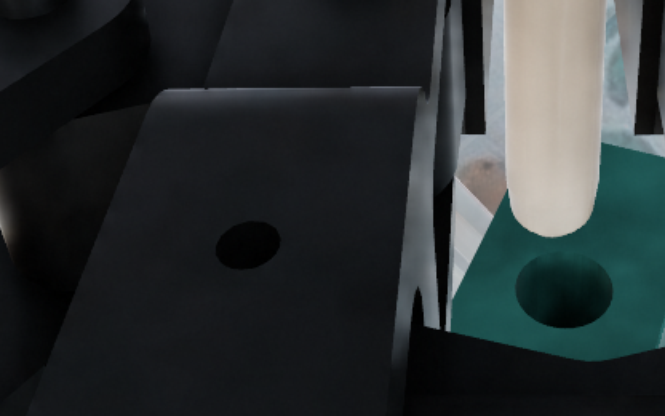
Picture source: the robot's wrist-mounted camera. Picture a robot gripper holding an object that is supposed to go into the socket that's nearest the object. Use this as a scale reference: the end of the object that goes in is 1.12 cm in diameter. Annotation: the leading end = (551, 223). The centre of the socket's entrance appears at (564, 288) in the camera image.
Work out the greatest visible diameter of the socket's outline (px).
98 px

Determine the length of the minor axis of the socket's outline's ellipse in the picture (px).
76 px

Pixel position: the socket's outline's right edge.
(613, 290)

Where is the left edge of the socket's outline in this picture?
(515, 286)

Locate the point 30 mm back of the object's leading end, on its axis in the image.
(554, 26)

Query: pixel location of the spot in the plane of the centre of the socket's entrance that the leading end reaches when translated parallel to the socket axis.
(550, 279)

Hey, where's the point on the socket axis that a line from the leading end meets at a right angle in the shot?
(566, 232)

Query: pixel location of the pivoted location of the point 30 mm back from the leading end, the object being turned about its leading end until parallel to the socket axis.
(557, 27)

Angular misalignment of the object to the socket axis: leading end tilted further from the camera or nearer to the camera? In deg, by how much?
0 deg

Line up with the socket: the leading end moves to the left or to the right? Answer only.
right

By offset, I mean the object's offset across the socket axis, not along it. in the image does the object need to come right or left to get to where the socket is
right

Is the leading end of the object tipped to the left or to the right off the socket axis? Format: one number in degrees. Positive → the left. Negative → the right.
-1

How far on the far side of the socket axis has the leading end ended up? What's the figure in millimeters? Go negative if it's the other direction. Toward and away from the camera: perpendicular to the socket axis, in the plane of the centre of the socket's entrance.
1.5

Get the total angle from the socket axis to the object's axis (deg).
1 deg
